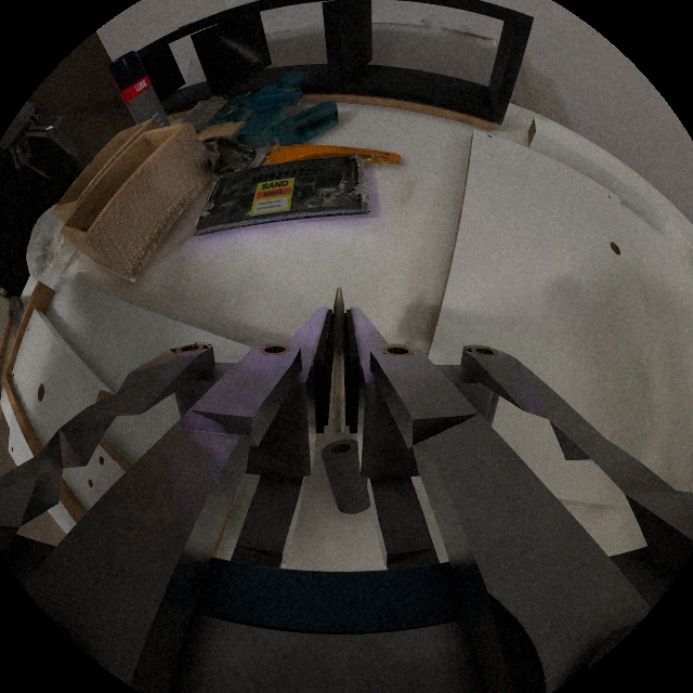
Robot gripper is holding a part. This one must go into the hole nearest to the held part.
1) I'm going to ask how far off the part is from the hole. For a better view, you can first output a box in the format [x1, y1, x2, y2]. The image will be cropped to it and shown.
[270, 340, 390, 460]
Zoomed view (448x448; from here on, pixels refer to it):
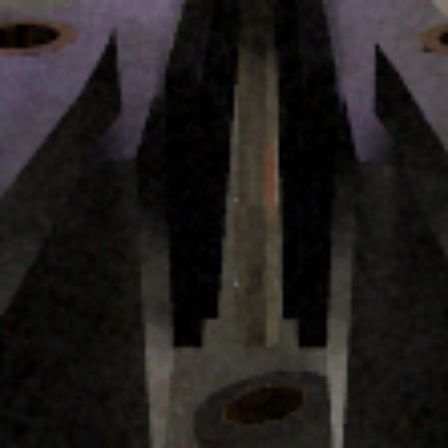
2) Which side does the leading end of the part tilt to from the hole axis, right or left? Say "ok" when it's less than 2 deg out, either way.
left
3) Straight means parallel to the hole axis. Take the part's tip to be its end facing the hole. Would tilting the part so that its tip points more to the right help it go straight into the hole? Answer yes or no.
yes
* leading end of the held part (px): (256, 339)
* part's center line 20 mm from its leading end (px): (256, 204)
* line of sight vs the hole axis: 64 deg
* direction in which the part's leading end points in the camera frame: [-0.01, 0.99, 0.11]
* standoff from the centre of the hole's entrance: 10.7 mm
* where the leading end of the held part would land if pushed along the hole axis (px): (273, 405)
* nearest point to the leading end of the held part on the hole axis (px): (248, 339)
